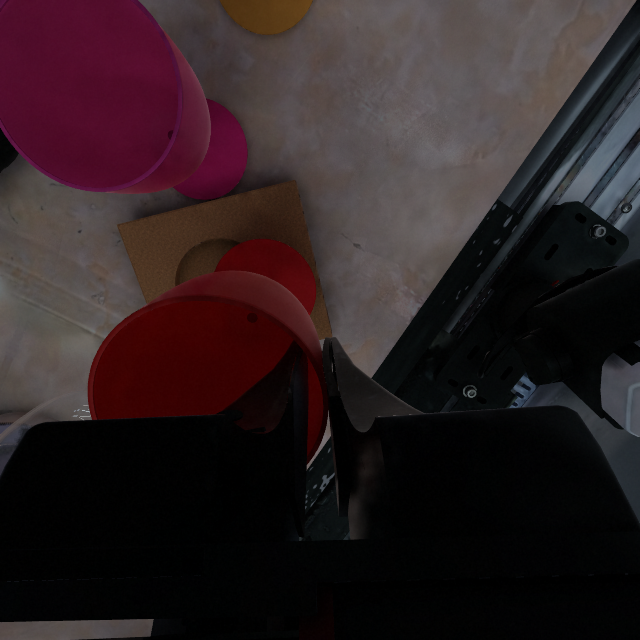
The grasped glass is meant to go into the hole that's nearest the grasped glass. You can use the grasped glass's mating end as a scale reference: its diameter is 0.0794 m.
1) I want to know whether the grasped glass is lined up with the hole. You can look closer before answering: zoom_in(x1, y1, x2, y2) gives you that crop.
zoom_in(100, 140, 450, 490)
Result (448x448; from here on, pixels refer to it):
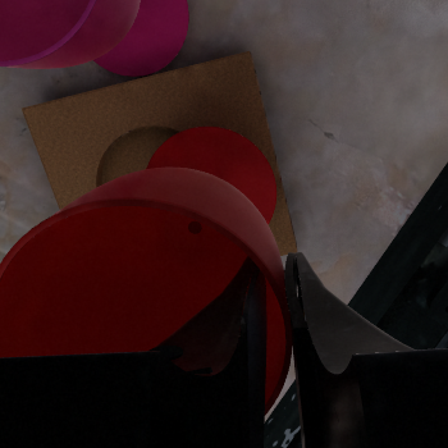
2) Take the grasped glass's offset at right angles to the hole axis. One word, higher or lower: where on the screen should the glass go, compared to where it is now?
lower
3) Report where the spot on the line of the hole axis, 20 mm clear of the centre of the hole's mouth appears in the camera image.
(150, 194)
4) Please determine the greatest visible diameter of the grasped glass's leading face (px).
134
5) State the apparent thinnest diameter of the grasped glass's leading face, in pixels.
127
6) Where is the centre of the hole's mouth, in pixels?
(158, 188)
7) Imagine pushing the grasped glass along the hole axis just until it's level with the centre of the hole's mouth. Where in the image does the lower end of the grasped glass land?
(217, 183)
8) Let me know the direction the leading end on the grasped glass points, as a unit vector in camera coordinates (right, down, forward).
[-0.03, -0.32, 0.95]
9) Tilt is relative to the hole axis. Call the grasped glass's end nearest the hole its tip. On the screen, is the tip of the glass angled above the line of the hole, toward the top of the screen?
Yes
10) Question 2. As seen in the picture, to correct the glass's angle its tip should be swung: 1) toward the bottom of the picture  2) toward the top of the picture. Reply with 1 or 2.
1
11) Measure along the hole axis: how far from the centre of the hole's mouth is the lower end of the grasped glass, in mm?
Unclear at this size: probably 13 to 47 mm. A closer look would settle it.
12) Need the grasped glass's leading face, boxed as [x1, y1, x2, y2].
[143, 126, 276, 254]
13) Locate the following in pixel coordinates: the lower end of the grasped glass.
(210, 193)
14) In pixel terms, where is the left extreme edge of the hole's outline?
(96, 188)
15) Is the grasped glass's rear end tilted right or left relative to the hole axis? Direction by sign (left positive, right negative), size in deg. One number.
-1
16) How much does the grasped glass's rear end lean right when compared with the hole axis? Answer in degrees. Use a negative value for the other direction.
1
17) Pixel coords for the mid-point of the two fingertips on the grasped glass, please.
(274, 248)
